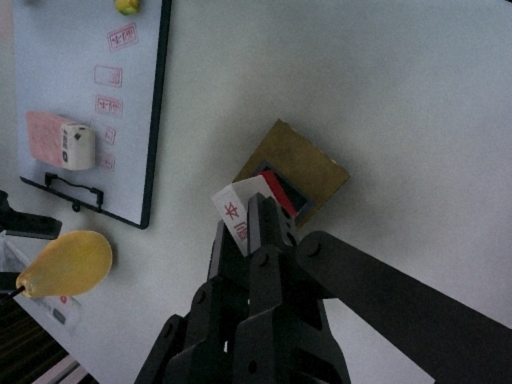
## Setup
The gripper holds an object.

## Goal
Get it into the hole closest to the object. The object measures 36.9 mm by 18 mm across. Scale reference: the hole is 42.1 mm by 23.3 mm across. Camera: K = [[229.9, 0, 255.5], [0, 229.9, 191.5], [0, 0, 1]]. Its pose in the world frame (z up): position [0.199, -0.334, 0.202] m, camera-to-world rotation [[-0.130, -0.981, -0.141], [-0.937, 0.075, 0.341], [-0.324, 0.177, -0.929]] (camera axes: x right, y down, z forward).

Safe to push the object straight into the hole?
Not yet. Twist the object 19.4° anticlockwise, as seen from its back end. Then guide it straight in.
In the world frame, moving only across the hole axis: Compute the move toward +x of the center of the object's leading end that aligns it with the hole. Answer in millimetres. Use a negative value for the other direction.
0.2
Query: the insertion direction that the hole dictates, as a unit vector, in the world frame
[0.00, 0.00, -1.00]
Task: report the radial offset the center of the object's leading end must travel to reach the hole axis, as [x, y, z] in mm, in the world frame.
[0.2, -0.3, 0.0]
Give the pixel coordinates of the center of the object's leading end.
[274, 198]
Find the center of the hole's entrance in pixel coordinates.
[278, 194]
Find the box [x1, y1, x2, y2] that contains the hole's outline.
[249, 165, 309, 223]
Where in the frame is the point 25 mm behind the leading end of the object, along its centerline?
[263, 204]
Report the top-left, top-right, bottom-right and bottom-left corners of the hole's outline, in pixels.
[266, 165], [309, 201], [289, 223], [249, 188]
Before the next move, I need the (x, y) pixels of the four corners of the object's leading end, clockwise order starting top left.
[251, 182], [271, 169], [297, 214], [276, 225]
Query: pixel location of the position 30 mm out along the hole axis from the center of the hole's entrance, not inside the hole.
[267, 203]
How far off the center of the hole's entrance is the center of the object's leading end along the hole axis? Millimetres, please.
Hard to tell from this far: about 0 to 16 mm. A closer look would help.
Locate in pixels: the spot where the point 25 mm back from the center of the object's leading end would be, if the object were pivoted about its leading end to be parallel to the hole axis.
[264, 206]
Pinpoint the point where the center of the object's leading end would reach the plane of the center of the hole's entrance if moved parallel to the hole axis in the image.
[277, 195]
